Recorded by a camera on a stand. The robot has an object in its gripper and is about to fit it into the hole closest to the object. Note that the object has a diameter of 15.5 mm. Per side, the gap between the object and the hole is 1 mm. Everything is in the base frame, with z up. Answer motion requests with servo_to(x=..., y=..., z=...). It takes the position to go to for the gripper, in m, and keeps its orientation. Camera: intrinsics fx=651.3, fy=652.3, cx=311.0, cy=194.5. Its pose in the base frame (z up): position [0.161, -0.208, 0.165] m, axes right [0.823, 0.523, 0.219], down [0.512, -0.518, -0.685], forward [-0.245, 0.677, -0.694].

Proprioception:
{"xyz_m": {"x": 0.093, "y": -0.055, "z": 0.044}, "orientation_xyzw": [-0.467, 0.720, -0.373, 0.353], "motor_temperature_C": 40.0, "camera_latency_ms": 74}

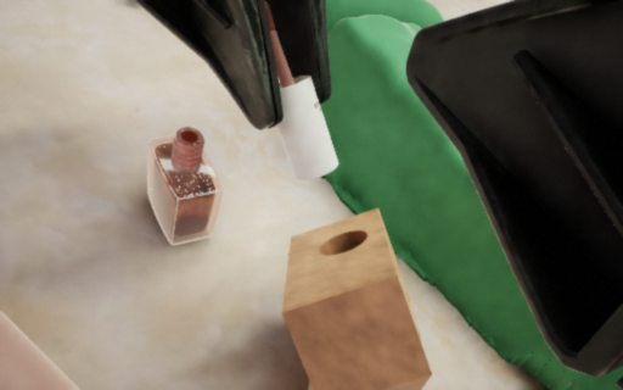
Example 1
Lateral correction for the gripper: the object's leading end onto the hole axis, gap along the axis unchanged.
servo_to(x=0.095, y=-0.059, z=0.047)
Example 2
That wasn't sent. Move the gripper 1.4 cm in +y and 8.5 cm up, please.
servo_to(x=0.093, y=-0.041, z=0.129)
